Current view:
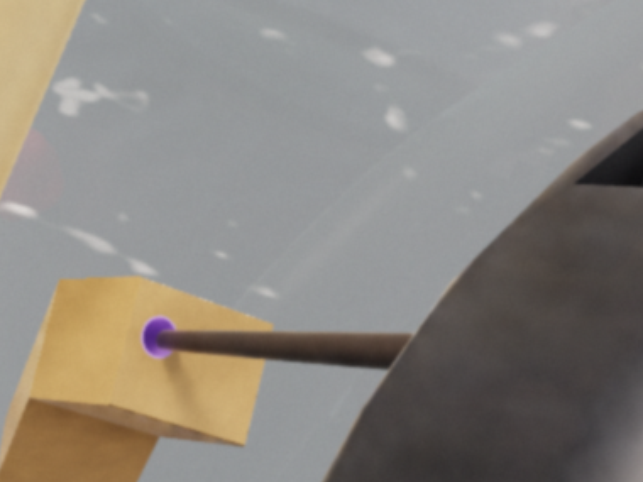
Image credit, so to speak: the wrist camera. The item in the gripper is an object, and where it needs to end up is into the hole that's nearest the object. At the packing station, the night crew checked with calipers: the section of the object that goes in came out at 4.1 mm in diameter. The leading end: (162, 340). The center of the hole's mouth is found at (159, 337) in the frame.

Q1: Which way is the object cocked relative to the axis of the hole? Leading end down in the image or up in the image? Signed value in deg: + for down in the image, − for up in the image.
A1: -1

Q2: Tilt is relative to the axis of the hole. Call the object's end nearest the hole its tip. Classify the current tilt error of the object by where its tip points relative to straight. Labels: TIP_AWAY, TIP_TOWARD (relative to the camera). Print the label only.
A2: TIP_AWAY

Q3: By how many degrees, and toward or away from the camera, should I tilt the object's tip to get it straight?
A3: 3 degrees, toward the camera.
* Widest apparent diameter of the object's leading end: 21 px
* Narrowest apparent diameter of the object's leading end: 18 px
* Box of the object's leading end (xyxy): [153, 329, 171, 350]
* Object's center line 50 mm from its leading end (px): (329, 348)
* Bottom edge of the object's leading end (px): (162, 350)
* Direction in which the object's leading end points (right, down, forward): [-0.48, -0.03, 0.88]

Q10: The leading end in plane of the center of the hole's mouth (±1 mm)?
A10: Yes
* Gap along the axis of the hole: 0.1 mm
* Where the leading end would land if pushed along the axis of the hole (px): (162, 340)
